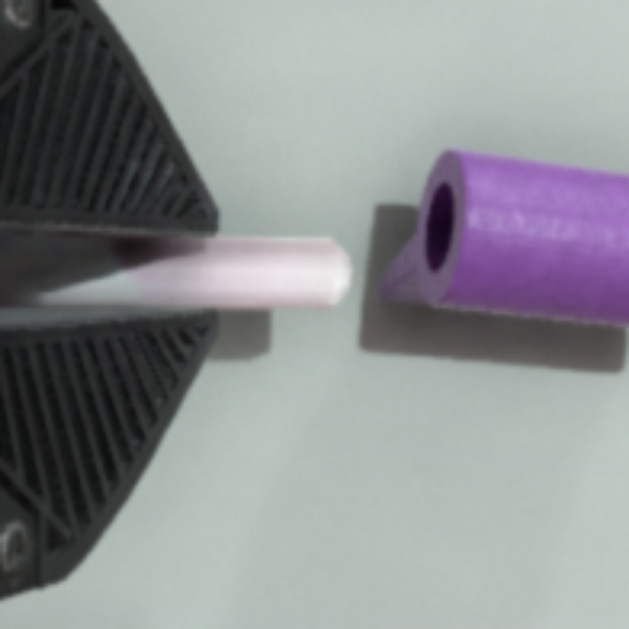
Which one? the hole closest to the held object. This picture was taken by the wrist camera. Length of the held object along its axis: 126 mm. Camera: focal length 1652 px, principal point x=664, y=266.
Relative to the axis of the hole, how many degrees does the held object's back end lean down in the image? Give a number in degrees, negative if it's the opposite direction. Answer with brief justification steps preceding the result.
Leading end at x=346, y=274
30 mm back along its center line: x=98, y=271
If it were straight, that would be at x=99, y=246
The difference has a component of 24.3 px down in the image
At about 8.39 px/mm, that's 24.3 / 8.39 = 2.9 mm
Its back end leans asin(2.9 / 30) = 6° that way, so its leading end points up in the image
Answer: 6
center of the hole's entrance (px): x=439, y=227
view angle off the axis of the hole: 73°
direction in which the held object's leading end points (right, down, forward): [0.90, 0.01, 0.43]
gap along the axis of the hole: 12.9 mm
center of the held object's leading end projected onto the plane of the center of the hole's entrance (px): x=443, y=285
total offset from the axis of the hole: 8.9 mm
